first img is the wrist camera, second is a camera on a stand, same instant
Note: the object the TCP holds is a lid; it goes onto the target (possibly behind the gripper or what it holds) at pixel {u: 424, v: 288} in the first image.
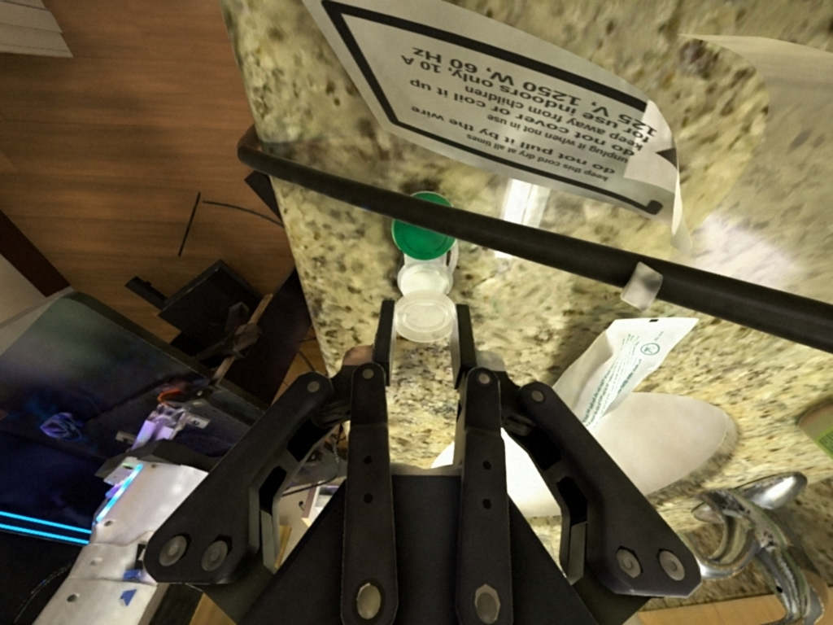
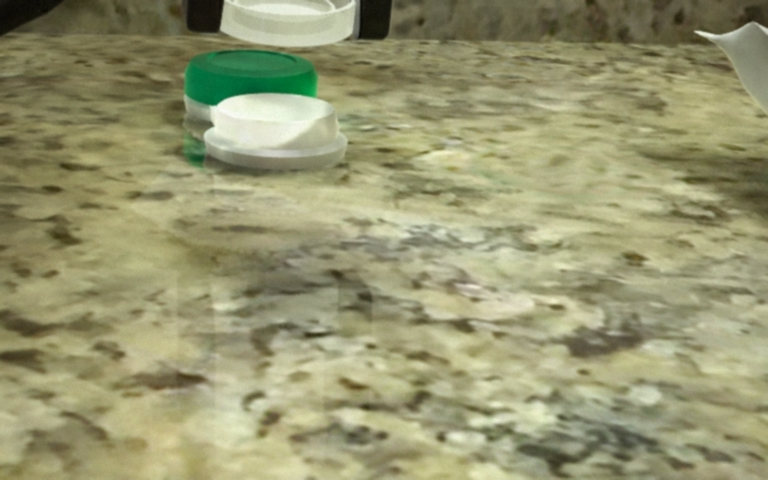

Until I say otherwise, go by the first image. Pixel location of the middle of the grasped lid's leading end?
(424, 312)
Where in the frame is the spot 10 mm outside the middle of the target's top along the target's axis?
(424, 298)
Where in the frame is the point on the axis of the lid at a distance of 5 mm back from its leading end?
(424, 319)
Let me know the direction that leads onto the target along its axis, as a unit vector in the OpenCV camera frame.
[0.04, -0.63, 0.77]
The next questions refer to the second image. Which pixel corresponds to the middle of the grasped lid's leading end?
(283, 23)
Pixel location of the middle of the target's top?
(276, 106)
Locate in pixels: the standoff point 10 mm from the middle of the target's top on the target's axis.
(278, 63)
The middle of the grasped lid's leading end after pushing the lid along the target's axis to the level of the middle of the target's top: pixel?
(279, 108)
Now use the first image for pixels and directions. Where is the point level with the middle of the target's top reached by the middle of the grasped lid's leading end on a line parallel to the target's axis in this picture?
(425, 290)
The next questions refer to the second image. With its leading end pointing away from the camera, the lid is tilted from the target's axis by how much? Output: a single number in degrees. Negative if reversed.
6
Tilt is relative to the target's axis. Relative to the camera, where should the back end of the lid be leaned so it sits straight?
Away from the camera
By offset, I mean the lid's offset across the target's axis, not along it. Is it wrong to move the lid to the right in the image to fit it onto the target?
Yes
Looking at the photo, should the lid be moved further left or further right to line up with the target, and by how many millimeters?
Further left, 0.7 mm
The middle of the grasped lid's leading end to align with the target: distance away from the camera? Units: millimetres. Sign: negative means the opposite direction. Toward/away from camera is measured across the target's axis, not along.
1.6
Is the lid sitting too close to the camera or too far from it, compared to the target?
Too close
